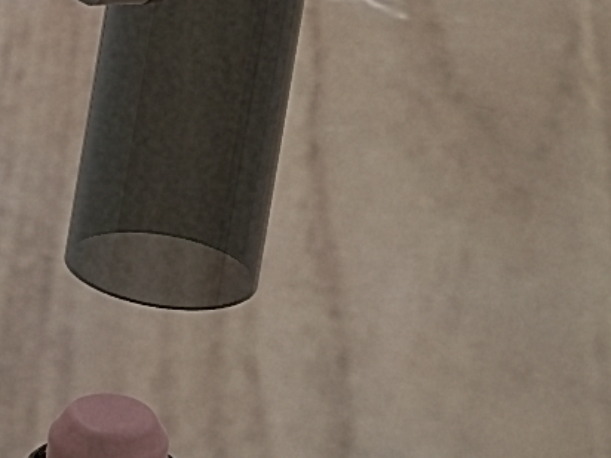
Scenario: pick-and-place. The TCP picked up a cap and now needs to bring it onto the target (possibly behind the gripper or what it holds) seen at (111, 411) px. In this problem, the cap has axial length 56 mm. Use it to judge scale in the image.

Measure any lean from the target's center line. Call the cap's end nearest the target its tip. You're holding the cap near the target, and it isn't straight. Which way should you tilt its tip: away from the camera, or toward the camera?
away

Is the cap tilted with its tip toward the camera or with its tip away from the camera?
It's tilted 5.1° with its tip toward the camera.

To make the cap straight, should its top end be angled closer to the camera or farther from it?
It should be angled closer to the camera.

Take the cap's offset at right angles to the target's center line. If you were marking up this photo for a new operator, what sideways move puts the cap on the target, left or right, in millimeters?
Left, 3.5 mm

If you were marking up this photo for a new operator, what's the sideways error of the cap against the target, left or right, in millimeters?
Right, 3.5 mm

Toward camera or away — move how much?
4.5 mm toward the camera.

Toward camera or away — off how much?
4.5 mm away from the camera.

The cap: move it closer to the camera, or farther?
Closer

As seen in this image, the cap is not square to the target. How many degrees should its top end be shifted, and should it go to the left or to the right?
3.7 degrees, to the left

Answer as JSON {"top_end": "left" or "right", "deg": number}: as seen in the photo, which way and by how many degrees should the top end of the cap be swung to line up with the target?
{"top_end": "left", "deg": 3.7}

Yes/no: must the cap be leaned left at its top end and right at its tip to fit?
yes
